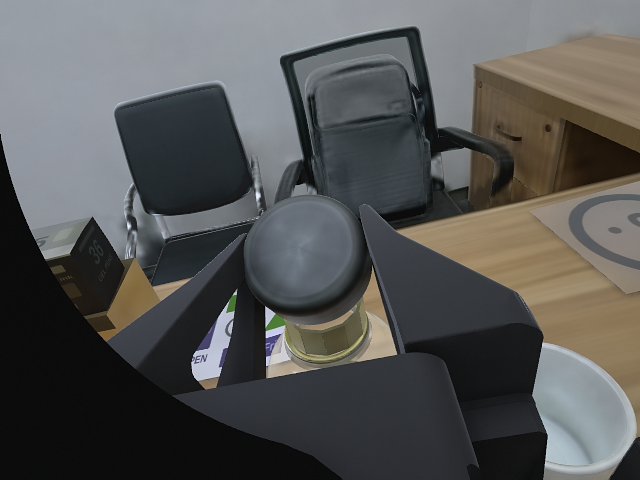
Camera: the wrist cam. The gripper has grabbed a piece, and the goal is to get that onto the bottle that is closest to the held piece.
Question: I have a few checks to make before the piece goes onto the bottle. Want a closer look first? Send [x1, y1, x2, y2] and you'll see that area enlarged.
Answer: [180, 160, 460, 440]
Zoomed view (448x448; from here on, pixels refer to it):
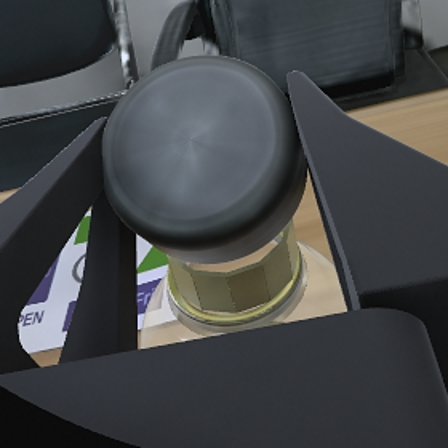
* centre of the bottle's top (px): x=225, y=225
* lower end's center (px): x=213, y=170
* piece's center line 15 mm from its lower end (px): x=195, y=145
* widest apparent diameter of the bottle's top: 132 px
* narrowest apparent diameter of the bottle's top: 92 px
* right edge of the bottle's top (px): x=289, y=208
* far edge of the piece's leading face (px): x=186, y=93
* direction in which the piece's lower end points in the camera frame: [0.23, 0.39, 0.89]
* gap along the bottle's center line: 31.0 mm
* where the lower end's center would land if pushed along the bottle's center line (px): x=237, y=264
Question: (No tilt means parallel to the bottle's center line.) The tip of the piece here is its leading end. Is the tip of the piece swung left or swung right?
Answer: It's swung right.
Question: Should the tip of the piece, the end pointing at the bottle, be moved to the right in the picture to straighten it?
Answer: No
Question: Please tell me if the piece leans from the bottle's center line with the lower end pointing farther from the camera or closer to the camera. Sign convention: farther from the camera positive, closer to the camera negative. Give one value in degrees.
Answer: +29
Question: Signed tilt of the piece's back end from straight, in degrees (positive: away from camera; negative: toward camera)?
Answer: -29°
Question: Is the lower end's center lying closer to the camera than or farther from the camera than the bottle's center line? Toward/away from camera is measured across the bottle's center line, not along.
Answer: closer
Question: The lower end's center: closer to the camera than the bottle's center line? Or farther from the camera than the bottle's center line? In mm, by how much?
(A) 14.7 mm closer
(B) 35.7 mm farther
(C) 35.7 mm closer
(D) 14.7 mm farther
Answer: A
